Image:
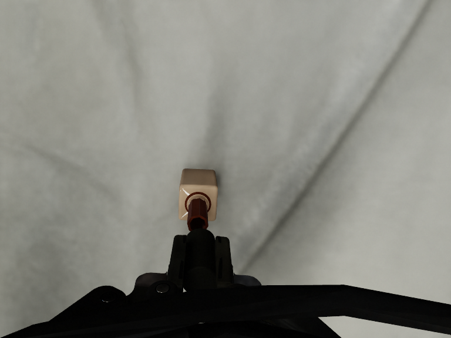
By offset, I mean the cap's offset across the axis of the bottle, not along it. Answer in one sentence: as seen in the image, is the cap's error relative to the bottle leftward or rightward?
Its error is rightward.

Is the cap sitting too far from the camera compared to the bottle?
Yes

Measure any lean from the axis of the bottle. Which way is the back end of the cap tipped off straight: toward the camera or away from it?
The back end is tipped away from the camera.

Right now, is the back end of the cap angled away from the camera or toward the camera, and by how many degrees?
Away from the camera, 4 degrees
